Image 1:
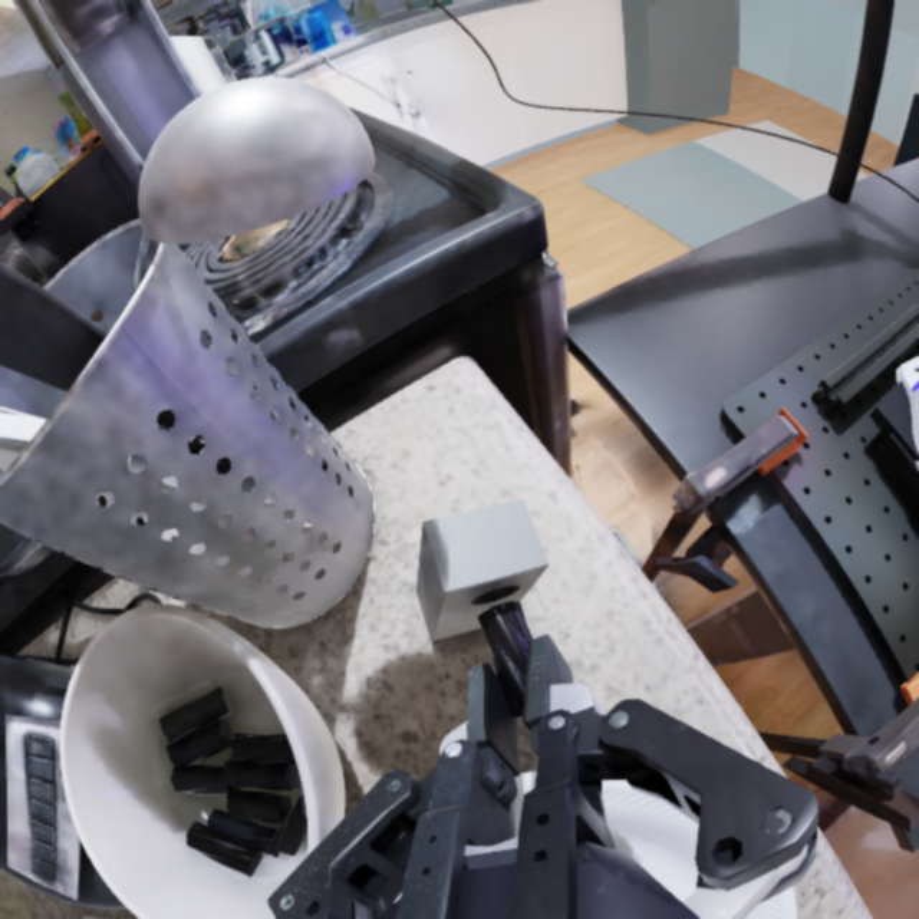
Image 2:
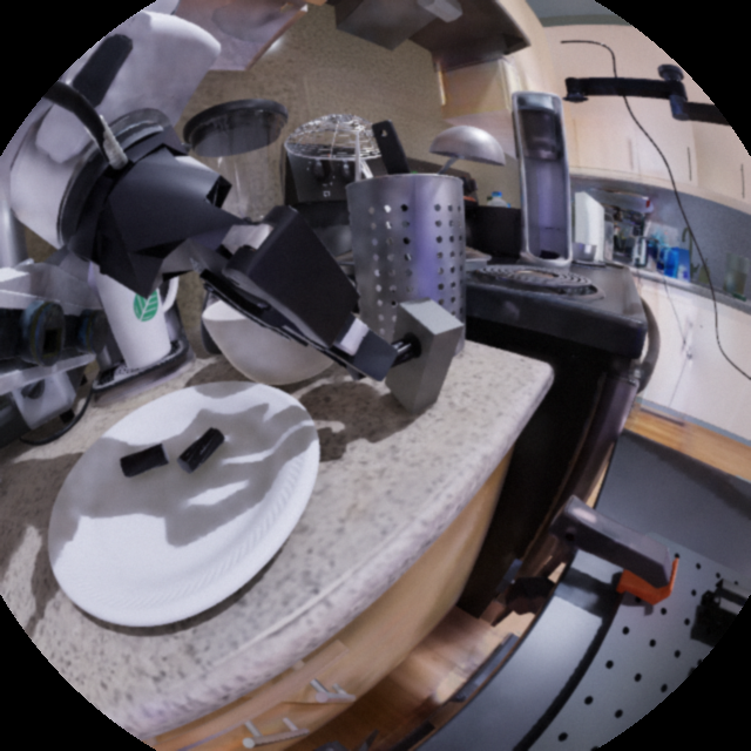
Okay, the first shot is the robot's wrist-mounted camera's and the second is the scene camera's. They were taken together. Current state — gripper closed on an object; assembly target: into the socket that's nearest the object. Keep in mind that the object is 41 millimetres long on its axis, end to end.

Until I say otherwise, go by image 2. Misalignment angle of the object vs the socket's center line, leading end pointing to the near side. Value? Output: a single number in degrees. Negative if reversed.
0

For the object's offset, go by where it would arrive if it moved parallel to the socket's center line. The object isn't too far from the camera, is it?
Yes, it is.
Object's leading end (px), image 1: (498, 608)
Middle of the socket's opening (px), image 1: (495, 595)
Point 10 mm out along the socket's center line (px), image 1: (504, 620)
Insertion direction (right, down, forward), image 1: [-0.29, -0.81, 0.51]
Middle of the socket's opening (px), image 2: (412, 345)
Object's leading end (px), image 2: (406, 349)
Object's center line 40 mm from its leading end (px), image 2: (352, 368)
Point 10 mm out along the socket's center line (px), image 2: (400, 349)
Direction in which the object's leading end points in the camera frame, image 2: [0.84, -0.32, 0.44]
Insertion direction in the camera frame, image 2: [0.84, -0.32, 0.44]
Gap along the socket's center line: 4.3 mm
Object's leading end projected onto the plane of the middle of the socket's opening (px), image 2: (411, 347)
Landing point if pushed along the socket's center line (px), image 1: (494, 597)

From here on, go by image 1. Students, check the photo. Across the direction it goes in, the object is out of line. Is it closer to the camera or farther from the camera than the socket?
Farther

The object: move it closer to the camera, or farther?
Closer
